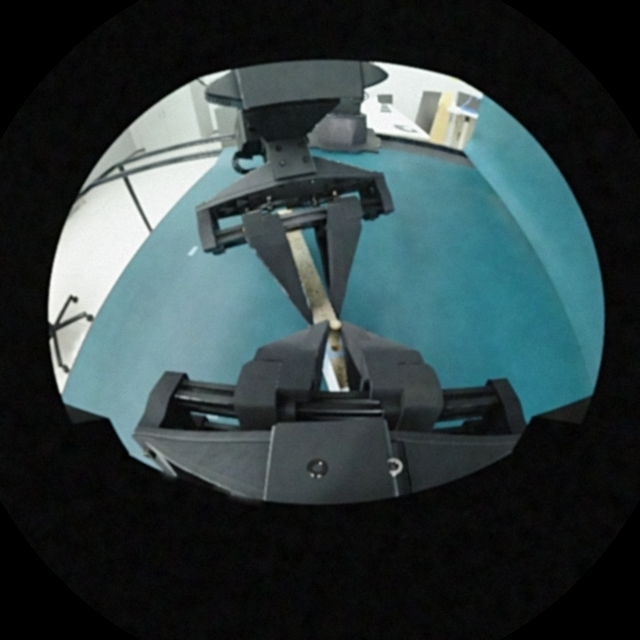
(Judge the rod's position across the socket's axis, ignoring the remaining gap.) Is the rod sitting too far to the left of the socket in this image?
Yes
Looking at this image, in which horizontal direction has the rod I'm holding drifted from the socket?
To the left.
